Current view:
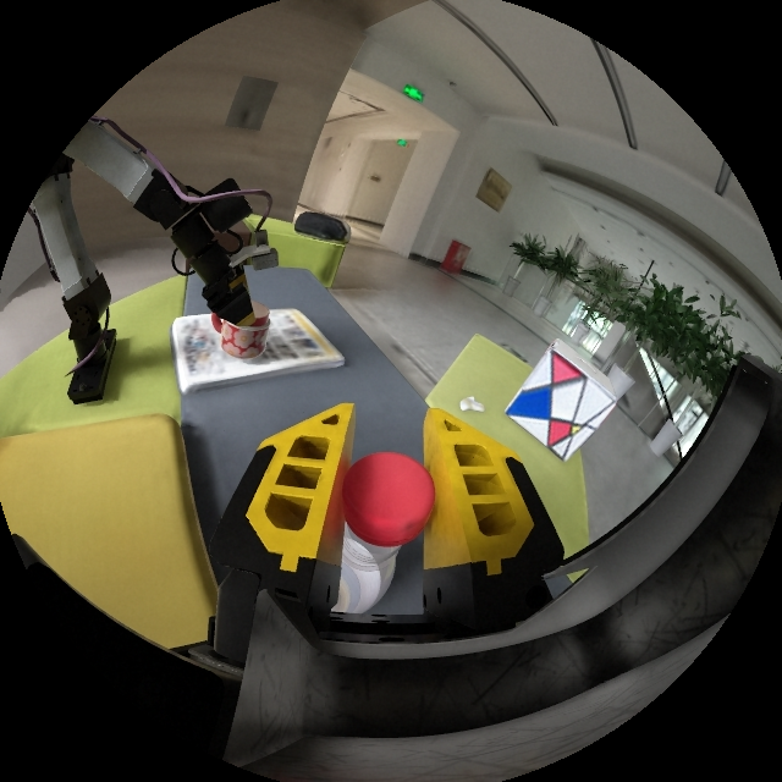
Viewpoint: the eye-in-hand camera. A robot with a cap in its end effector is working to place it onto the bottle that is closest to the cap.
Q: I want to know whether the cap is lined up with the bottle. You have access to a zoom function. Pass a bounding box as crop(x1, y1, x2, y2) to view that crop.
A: crop(290, 440, 440, 590)
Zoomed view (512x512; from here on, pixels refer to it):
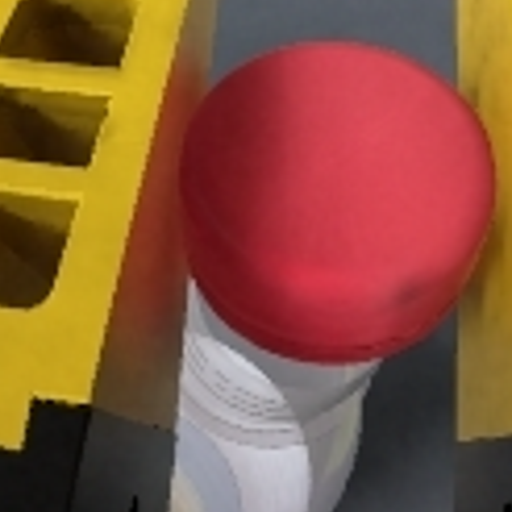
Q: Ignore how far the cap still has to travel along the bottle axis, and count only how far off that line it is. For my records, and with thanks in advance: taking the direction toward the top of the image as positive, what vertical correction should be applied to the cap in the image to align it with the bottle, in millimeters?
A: +2.2 mm
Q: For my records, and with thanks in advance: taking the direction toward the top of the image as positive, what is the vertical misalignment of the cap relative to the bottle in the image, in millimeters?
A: -2.2 mm
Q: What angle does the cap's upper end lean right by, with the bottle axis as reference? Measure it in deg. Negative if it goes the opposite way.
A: -15
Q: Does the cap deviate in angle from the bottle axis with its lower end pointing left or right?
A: right
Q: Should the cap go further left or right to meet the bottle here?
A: right
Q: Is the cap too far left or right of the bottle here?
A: left
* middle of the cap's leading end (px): (329, 236)
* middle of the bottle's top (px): (292, 301)
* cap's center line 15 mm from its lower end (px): (339, 161)
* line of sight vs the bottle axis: 29 degrees
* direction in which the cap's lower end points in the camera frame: [-0.08, 0.80, 0.59]
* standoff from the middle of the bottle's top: 0.0228 m
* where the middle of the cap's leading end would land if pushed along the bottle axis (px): (270, 313)
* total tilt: 15 degrees
